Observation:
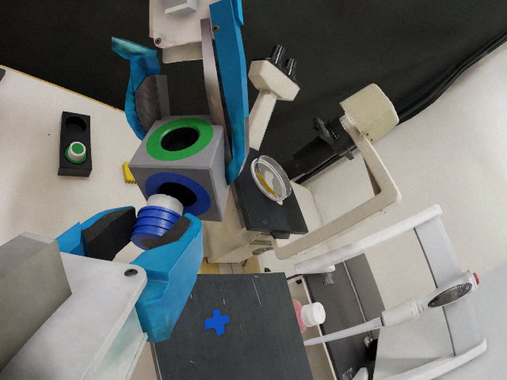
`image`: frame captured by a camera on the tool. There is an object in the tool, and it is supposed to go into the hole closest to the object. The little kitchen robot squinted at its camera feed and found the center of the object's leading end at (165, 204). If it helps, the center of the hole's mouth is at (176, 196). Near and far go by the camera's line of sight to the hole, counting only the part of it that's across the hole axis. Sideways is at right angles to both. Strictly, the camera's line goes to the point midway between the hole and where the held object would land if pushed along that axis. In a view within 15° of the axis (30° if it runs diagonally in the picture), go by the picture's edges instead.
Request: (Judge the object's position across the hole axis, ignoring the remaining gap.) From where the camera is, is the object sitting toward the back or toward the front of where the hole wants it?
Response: back

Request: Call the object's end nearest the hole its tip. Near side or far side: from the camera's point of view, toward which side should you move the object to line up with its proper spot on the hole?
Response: Near side

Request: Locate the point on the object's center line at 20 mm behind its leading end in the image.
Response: (160, 224)

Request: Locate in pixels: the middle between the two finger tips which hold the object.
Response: (160, 227)

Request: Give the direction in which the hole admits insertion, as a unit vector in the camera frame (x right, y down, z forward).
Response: [0.09, -0.76, 0.64]

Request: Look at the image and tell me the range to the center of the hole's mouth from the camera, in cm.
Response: 20.5 cm

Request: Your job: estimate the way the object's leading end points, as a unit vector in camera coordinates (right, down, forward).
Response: [0.02, -0.80, 0.60]

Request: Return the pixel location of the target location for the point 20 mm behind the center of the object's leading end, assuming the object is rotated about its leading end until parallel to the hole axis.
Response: (158, 223)

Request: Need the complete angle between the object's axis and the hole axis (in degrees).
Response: 5
